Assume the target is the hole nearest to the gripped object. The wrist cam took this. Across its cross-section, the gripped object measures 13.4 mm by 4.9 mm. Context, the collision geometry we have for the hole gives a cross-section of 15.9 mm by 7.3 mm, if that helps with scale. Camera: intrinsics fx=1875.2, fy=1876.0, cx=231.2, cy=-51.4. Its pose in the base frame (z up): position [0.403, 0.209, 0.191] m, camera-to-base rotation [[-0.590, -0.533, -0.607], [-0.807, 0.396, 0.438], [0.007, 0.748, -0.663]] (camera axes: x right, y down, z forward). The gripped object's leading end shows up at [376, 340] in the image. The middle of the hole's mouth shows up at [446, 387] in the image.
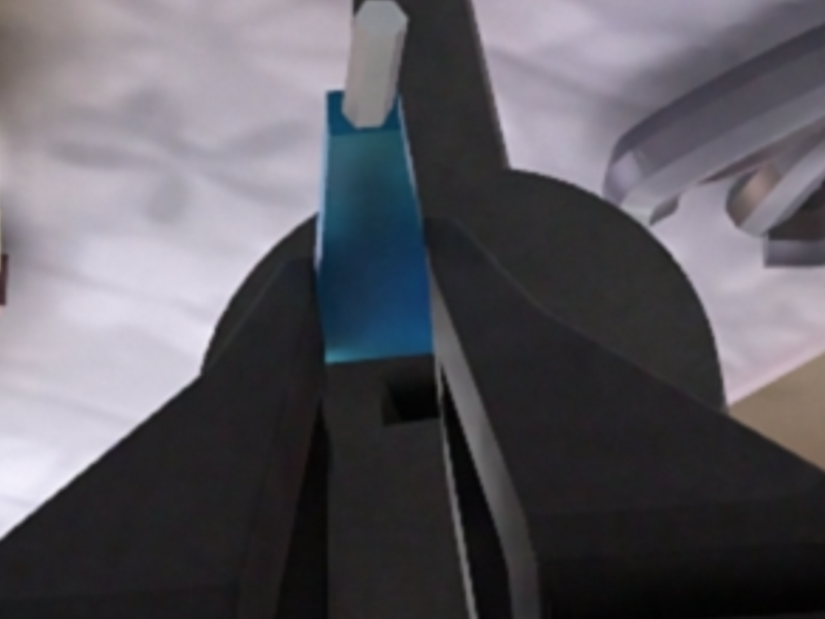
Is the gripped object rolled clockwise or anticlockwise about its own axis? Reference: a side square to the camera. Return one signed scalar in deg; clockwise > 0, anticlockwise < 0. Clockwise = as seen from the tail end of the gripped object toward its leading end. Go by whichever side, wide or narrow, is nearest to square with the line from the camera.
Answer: -1.3
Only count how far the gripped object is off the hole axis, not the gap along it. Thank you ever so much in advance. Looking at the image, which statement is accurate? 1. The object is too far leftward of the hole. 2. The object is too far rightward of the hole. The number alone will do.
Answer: 1
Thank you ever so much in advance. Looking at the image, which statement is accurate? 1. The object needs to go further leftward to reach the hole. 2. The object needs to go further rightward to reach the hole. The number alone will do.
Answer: 2
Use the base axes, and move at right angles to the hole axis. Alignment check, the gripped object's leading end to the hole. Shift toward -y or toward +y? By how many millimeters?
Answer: -y, 2.6 mm
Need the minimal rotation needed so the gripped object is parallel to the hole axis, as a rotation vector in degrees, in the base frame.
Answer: [0, 0, 12]
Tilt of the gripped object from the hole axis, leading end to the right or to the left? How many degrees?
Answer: left, 11.2 degrees
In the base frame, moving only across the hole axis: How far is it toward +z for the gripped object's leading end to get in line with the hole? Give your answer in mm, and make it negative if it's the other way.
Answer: -8.2
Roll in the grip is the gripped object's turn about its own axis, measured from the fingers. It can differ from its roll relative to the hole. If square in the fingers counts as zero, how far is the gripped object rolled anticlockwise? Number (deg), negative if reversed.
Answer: -1.1
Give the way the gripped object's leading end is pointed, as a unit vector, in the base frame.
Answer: [-0.85, 0.53, 0.00]
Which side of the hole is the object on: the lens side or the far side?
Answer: the lens side
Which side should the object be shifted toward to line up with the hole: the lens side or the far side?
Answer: the far side
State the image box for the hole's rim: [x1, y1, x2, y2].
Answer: [378, 349, 518, 426]
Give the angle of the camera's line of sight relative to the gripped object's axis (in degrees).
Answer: 29.9 degrees
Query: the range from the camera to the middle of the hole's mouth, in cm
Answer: 22.6 cm
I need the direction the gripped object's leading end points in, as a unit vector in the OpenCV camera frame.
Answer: [0.08, 0.66, 0.74]
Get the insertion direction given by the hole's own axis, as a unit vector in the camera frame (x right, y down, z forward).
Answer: [0.28, 0.64, 0.72]
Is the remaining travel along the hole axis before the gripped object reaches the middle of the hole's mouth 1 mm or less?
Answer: no
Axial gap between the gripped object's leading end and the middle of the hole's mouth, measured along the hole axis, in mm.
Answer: 27.1 mm
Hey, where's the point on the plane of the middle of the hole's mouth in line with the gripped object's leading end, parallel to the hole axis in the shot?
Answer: [428, 456]
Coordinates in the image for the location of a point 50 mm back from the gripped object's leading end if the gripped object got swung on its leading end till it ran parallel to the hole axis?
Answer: [246, 51]
